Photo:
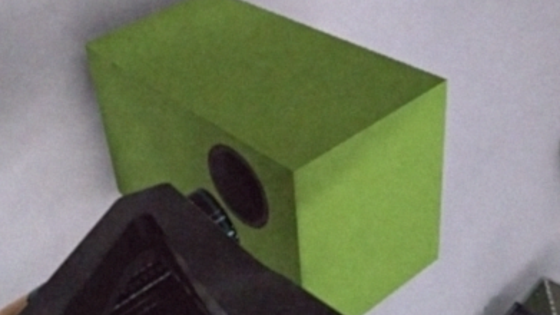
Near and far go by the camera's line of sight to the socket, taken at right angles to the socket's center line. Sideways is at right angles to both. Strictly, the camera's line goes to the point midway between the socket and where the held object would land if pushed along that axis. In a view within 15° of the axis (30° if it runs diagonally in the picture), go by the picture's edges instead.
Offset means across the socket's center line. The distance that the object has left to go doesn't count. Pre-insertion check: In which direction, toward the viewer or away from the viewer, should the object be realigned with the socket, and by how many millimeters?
Away from the viewer, 3 mm

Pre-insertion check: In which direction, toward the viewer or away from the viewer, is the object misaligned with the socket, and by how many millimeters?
Toward the viewer, 3 mm

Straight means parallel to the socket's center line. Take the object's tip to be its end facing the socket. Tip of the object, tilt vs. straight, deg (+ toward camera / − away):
11°

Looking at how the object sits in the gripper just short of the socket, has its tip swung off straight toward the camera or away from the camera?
Its tip has swung 11° toward the camera.

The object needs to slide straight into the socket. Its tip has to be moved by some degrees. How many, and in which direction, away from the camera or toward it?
11 degrees, away from the camera.

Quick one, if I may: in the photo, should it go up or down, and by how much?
Up, 3 mm

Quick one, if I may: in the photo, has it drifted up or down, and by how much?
Down, 3 mm
